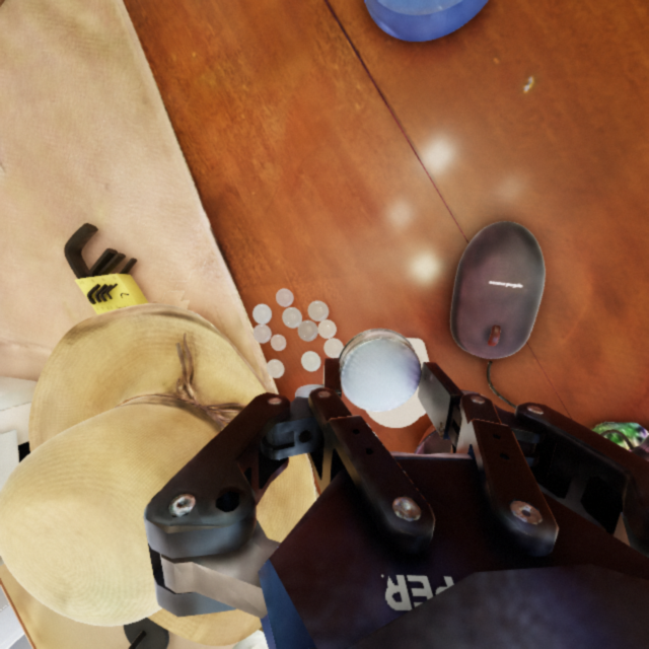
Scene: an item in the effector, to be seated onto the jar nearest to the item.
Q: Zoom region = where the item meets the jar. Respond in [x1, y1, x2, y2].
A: [250, 250, 470, 470]
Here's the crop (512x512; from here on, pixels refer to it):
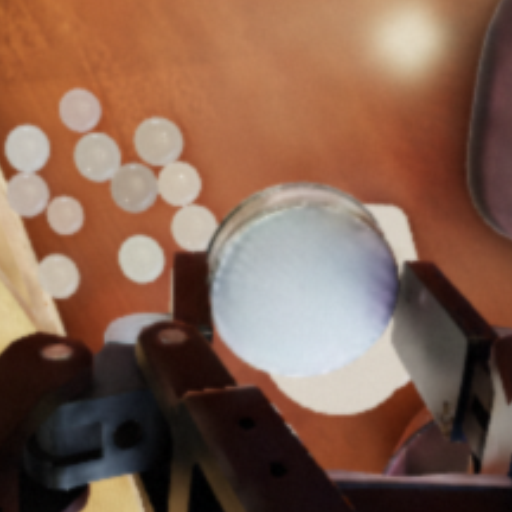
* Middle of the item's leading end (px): (295, 271)
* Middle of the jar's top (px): (333, 341)
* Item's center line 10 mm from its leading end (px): (303, 291)
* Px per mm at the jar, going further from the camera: 3.8
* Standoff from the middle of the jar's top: 13.6 mm
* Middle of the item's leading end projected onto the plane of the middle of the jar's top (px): (300, 258)
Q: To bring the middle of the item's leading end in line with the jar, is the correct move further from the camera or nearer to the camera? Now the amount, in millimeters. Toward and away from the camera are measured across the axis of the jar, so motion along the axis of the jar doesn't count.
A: 18.6 mm further
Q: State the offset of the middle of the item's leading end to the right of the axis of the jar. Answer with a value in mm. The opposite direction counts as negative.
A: -12.7
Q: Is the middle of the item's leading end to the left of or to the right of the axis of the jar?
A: Left
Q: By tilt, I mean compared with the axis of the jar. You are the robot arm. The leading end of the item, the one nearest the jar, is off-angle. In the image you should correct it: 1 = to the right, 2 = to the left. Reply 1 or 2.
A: 1
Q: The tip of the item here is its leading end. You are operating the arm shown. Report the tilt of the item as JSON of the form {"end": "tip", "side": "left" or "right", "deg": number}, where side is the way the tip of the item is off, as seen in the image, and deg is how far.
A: {"end": "tip", "side": "left", "deg": 18}
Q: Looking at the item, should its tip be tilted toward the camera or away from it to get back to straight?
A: away
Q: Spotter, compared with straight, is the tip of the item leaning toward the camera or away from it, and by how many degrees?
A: Toward the camera, 8°
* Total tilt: 19°
